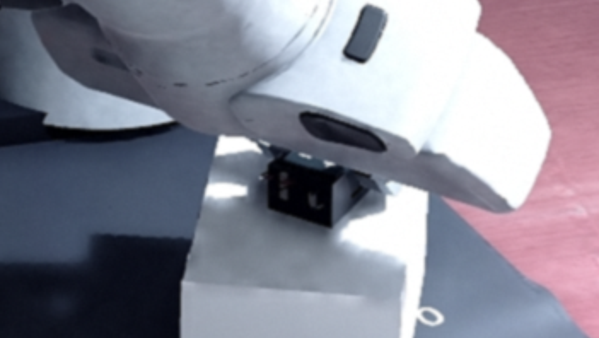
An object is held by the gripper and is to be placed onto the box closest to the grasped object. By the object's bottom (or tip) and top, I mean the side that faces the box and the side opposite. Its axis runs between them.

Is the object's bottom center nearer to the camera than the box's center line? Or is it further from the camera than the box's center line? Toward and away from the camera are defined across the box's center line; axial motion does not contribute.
further

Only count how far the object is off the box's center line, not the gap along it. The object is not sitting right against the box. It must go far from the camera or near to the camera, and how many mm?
Near to the camera, by 16 mm.

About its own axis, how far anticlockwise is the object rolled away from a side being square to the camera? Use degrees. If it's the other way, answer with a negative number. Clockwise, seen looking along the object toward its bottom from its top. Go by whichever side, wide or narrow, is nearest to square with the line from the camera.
-28.9

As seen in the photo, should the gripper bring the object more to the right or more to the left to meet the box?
It should bring it more to the left.

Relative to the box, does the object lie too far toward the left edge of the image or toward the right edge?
It lies too far toward the right edge.
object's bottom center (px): [333, 185]
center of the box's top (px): [308, 211]
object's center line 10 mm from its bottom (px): [334, 163]
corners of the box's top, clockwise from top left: [219, 128], [430, 143], [402, 300], [180, 282]
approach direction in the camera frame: [0.00, 0.81, 0.58]
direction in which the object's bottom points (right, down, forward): [0.00, 0.82, 0.57]
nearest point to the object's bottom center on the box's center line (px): [308, 207]
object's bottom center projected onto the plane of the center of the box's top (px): [333, 188]
